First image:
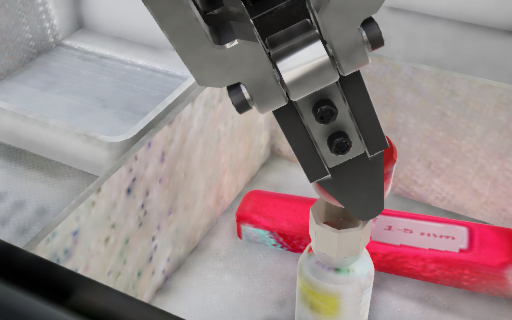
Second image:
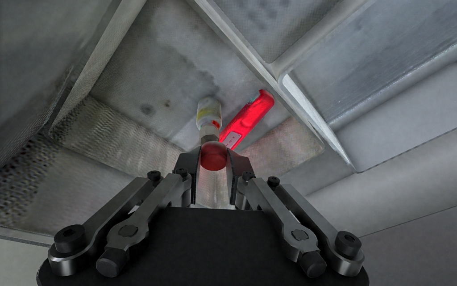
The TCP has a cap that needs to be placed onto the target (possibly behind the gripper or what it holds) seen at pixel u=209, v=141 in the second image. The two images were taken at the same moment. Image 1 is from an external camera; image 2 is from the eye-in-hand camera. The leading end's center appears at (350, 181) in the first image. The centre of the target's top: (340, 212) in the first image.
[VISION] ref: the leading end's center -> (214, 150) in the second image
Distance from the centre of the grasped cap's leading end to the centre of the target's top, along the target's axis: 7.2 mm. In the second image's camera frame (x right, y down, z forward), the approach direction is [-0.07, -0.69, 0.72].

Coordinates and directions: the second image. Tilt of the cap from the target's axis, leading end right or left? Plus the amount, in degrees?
right, 4°
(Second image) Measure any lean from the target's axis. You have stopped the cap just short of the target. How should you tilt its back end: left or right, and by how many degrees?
Right, 4°
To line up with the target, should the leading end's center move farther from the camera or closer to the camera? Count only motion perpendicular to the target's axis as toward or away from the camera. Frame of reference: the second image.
closer
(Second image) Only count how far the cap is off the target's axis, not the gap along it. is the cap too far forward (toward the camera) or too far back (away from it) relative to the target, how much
too far back, 4.0 mm
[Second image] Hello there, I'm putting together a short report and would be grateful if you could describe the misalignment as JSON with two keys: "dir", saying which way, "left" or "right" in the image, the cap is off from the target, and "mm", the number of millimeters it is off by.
{"dir": "right", "mm": 4.3}
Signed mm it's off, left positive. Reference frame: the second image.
-4.3 mm
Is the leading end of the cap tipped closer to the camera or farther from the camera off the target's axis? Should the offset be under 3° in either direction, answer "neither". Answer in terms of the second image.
neither
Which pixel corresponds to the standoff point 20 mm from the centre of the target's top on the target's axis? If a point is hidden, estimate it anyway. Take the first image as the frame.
(345, 157)
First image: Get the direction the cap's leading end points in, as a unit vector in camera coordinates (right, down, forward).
[0.00, 0.74, 0.68]
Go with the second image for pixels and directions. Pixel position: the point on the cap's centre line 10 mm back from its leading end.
(213, 159)
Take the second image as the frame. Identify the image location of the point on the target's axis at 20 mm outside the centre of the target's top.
(208, 159)
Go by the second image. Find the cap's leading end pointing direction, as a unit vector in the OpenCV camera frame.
[0.01, -0.69, 0.73]
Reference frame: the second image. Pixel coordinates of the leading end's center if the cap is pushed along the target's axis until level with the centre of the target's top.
(214, 144)
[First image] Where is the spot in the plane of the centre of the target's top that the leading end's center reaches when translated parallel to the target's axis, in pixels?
(348, 200)
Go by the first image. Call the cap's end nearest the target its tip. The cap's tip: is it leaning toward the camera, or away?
away
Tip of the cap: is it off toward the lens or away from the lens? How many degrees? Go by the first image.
Away from the lens, 4°
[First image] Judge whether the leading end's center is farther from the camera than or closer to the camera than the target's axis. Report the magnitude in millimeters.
farther, 5.5 mm
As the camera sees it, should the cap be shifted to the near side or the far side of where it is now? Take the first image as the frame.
the near side
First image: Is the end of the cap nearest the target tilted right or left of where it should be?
left
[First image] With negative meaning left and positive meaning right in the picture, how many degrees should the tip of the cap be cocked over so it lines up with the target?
2°
